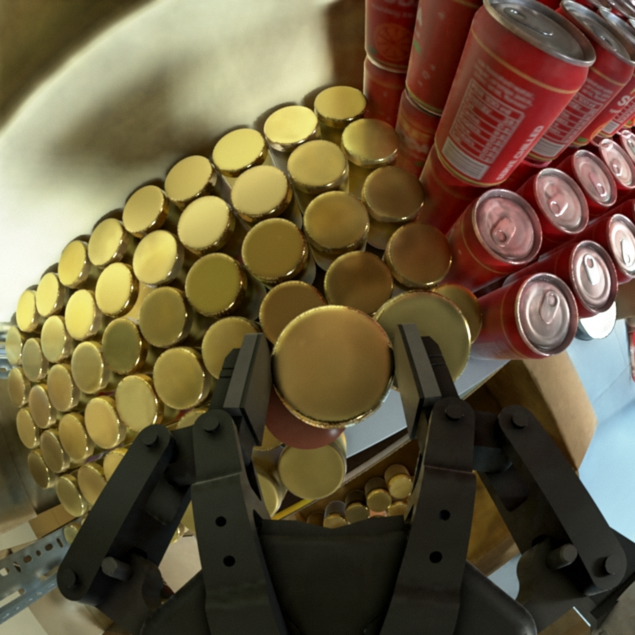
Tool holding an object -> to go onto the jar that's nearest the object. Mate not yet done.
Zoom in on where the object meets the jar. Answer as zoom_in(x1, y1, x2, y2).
zoom_in(120, 220, 430, 530)
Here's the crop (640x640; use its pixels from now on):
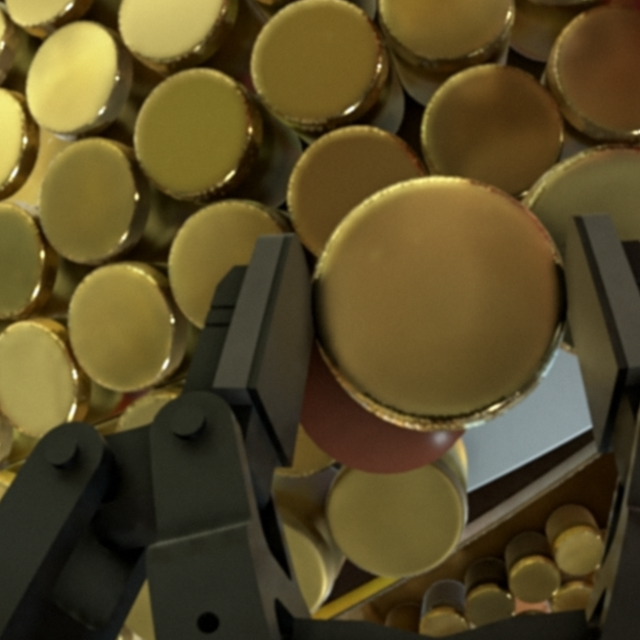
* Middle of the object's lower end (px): (440, 305)
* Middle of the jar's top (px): (381, 383)
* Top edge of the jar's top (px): (381, 286)
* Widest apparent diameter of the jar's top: 192 px
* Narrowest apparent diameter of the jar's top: 181 px
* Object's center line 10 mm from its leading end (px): (438, 293)
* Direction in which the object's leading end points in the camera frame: [0.09, 0.39, 0.92]

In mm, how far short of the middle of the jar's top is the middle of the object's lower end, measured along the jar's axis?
Unclear when looking along the axis: about 4 to 20 mm. A look from the side would settle it.
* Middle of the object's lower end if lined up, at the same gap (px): (374, 392)
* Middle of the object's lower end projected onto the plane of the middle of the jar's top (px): (442, 303)

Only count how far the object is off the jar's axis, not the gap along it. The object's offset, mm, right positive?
13.6 mm

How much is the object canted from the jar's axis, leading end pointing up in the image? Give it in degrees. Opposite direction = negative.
-17

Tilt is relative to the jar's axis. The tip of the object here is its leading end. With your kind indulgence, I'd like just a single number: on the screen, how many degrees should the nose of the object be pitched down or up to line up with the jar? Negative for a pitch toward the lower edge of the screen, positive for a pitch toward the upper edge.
+17°

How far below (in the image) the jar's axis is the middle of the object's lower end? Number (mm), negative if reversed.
-18.3
